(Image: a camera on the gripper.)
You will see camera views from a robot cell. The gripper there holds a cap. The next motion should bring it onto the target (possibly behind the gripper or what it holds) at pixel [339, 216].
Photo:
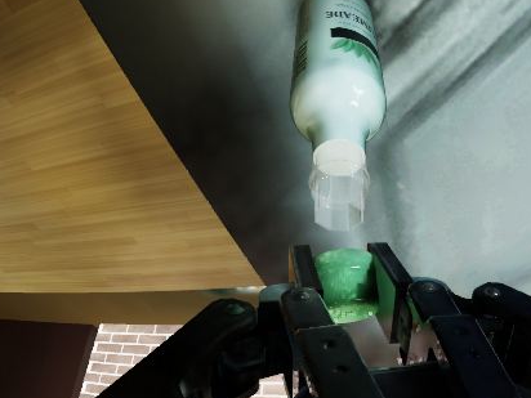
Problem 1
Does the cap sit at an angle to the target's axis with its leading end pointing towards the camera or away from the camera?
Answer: Towards

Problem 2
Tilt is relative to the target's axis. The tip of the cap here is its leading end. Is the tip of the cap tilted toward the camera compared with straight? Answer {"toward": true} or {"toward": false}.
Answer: {"toward": true}

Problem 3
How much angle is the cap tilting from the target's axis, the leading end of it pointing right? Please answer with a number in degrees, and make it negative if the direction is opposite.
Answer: -7.6

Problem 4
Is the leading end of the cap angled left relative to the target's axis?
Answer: Yes
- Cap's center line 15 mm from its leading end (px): (344, 301)
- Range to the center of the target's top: 18.1 cm
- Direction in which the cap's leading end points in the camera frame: [-0.06, -0.85, 0.53]
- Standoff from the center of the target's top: 22 mm
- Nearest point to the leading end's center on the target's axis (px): (339, 263)
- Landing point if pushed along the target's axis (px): (339, 215)
